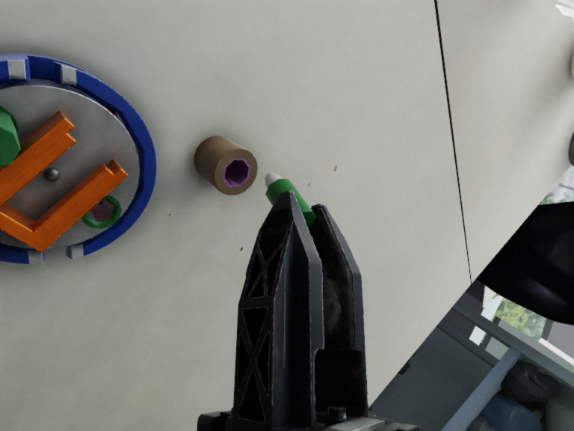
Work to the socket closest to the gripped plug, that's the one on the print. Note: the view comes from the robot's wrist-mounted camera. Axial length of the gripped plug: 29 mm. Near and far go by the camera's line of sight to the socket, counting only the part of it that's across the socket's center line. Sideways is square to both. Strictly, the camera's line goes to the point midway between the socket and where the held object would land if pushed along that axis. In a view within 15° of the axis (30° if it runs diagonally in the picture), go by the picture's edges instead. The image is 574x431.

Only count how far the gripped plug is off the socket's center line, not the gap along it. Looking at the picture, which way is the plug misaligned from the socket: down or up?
Up
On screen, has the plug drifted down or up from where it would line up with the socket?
Up
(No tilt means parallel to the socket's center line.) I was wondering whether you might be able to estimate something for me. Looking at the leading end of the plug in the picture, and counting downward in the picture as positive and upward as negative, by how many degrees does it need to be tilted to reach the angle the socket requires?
+16°
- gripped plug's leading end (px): [269, 176]
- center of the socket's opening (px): [236, 172]
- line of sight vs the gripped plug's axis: 44°
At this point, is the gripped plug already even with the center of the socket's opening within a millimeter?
no
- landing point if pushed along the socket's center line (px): [244, 160]
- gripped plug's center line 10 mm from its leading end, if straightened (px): [283, 185]
